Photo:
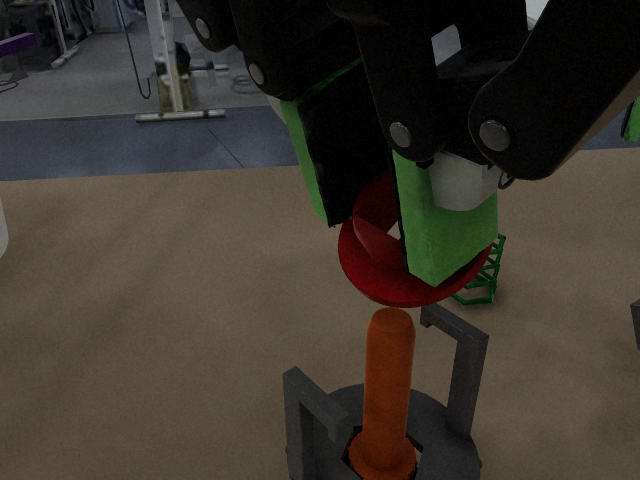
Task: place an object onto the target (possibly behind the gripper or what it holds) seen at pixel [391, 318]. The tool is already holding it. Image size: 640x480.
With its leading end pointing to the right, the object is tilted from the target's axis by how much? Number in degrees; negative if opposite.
19.8
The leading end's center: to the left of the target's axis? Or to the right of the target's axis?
right
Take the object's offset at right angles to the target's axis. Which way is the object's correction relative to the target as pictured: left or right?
Left
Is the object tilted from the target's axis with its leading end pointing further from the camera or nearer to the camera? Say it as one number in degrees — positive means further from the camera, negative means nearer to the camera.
27.3
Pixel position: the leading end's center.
x=415, y=237
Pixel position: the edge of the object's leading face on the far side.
x=407, y=178
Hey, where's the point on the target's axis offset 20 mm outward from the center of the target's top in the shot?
x=395, y=260
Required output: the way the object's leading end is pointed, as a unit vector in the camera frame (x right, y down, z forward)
[0.42, 0.51, 0.75]
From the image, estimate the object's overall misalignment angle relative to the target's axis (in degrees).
33.3 degrees
